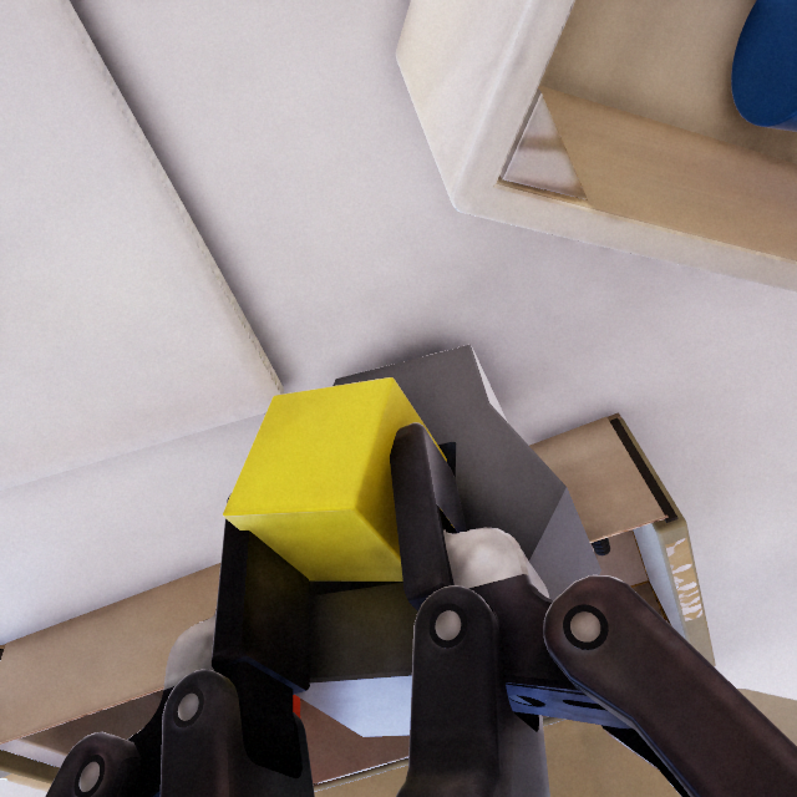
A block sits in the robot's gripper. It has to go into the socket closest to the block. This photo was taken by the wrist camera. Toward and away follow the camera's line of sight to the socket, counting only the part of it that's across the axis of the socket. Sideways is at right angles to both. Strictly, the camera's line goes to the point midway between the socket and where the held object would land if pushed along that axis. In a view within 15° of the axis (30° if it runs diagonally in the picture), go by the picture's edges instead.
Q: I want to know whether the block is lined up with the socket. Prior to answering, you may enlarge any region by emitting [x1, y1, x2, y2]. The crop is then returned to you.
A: [210, 320, 500, 610]
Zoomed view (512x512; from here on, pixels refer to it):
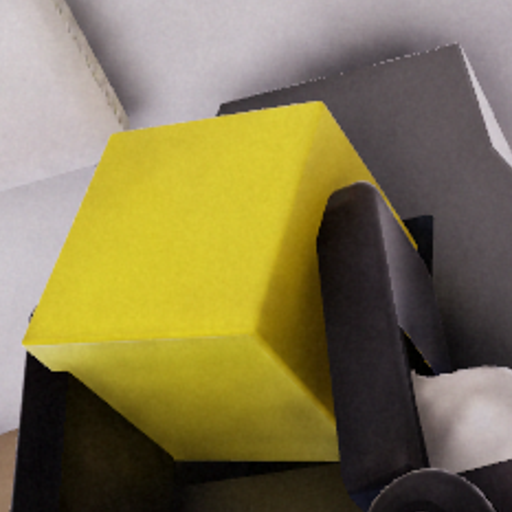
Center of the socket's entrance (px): (308,345)
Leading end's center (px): (291,351)
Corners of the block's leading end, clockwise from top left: (225,258), (419,245), (373,469), (159,462)
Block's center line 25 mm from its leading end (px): (193,240)
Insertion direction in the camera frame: [0.40, 0.62, 0.67]
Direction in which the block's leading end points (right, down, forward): [0.42, 0.62, 0.66]
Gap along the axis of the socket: 1.0 mm
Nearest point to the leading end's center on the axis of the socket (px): (304,341)
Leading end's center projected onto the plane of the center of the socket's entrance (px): (294,355)

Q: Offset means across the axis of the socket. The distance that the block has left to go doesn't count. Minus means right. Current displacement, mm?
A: 2.1 mm

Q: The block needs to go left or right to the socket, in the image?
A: Right

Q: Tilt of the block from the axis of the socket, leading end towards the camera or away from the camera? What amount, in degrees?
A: Towards, 1°

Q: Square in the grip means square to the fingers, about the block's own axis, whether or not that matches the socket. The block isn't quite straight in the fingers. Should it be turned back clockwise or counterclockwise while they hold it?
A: It should be turned back counterclockwise, 21 degrees.

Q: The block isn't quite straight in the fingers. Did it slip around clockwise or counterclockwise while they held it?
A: It slipped around clockwise, 21 degrees.

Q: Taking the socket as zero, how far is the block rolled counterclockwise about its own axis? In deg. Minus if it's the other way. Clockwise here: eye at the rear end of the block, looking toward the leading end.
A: -9

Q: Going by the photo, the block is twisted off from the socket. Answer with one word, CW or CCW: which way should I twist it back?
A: CCW
